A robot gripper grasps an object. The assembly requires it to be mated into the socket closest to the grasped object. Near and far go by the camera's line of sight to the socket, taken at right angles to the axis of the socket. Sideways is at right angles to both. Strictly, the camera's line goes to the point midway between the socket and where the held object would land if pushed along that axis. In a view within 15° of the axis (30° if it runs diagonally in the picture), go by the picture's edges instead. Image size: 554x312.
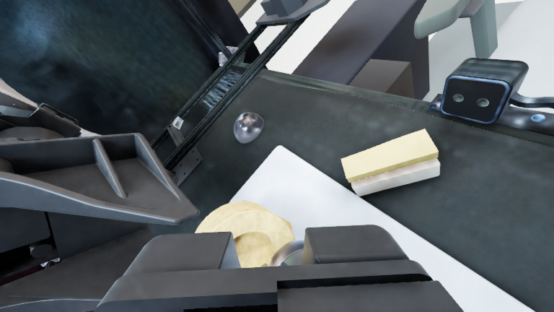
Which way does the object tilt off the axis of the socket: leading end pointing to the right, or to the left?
right

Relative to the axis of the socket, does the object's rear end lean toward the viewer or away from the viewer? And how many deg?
away, 7.6 degrees

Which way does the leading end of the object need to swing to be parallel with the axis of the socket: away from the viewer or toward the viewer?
away

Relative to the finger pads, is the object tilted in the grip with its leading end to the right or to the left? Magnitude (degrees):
left, 17.3 degrees

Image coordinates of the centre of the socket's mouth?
(250, 264)

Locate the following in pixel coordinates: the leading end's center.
(289, 253)

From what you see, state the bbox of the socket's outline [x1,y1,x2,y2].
[216, 231, 280, 299]

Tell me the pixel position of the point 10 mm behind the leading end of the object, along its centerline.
(294, 262)

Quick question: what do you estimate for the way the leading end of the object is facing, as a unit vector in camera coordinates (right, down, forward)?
[-0.33, -0.26, 0.91]

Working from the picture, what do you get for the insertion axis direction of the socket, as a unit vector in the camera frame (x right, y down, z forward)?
[-0.44, -0.01, 0.90]

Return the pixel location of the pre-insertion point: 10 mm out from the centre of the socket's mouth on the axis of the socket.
(254, 271)

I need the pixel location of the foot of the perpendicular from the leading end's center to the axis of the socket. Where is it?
(255, 272)

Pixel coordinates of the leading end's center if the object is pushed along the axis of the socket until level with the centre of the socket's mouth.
(282, 247)
